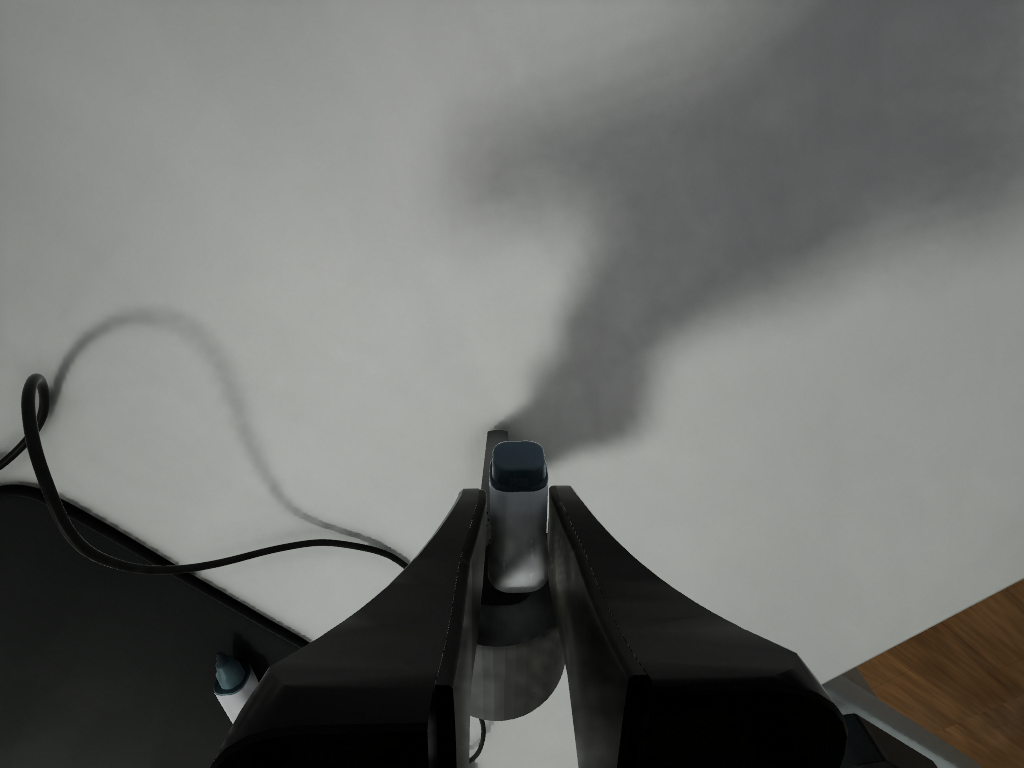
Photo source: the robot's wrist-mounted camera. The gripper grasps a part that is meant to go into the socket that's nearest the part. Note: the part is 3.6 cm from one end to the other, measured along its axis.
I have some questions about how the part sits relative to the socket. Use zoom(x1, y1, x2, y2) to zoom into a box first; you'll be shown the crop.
zoom(410, 410, 640, 640)
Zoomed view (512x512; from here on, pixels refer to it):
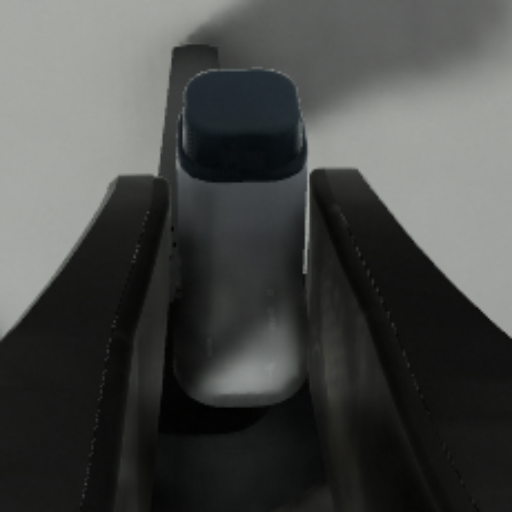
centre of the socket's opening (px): (197, 363)
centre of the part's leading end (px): (240, 350)
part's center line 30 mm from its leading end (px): (241, 145)
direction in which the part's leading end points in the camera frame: [0.00, 0.89, 0.45]
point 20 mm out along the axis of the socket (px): (198, 239)
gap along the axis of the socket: 2.3 mm
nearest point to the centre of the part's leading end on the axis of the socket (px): (197, 350)
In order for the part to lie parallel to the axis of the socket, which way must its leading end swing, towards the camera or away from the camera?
away
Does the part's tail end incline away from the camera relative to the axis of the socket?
yes
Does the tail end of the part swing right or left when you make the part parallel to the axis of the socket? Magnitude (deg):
right, 1.1 degrees
